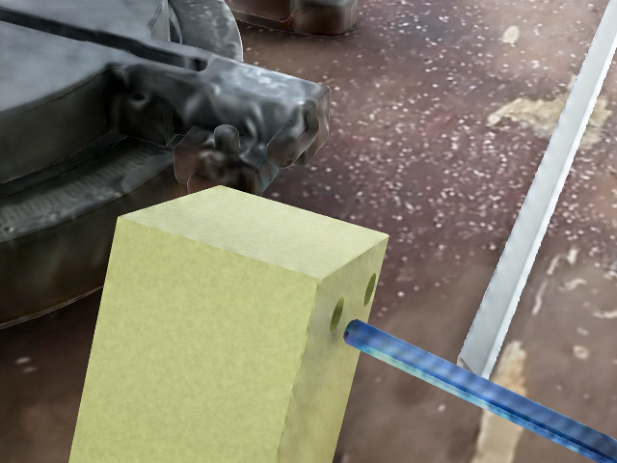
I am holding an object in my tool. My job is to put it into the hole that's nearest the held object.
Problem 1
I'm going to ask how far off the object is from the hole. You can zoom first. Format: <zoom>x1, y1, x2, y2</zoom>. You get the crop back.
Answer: <zoom>310, 220, 480, 390</zoom>
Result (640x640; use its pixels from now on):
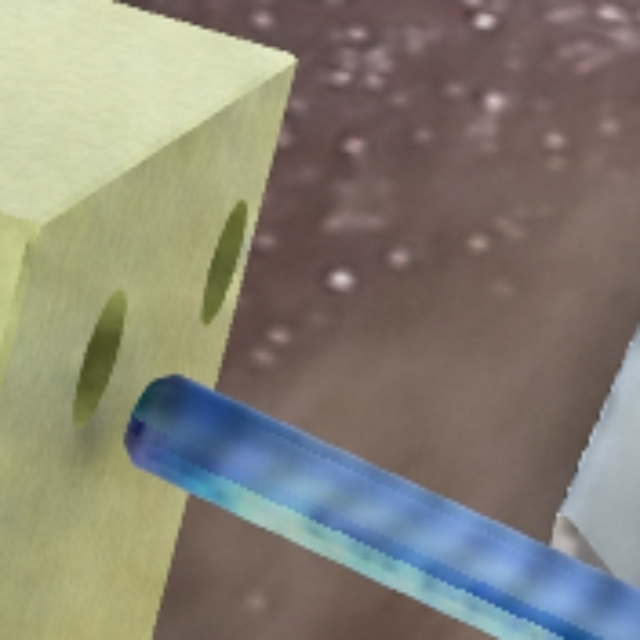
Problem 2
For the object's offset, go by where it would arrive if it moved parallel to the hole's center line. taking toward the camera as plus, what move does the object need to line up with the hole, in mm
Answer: +5.4 mm
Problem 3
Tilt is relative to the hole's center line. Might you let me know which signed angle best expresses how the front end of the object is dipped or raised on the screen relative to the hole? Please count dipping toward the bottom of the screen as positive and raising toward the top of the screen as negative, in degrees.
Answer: -7°
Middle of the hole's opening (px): (100, 358)
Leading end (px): (140, 412)
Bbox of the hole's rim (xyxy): [73, 287, 126, 429]
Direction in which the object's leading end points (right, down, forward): [-0.88, -0.39, 0.27]
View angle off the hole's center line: 78°
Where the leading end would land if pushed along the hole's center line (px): (102, 400)
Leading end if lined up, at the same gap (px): (139, 371)
